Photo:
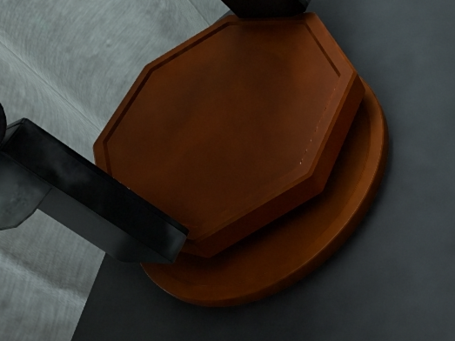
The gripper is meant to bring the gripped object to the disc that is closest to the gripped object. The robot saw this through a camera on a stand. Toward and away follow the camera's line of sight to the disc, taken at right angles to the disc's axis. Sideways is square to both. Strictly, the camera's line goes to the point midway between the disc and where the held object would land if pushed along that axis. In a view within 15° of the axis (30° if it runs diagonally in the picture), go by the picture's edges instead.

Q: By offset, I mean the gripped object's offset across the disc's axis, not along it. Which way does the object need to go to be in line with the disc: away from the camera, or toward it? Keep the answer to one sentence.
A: It needs to go toward the camera.

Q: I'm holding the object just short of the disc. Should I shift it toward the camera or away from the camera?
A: I should shift it toward the camera.

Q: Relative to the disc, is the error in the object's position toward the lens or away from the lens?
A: Away from the lens

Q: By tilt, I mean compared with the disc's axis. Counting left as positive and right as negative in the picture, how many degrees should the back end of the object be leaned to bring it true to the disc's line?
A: 2°

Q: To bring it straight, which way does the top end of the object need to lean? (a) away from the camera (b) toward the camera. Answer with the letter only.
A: a
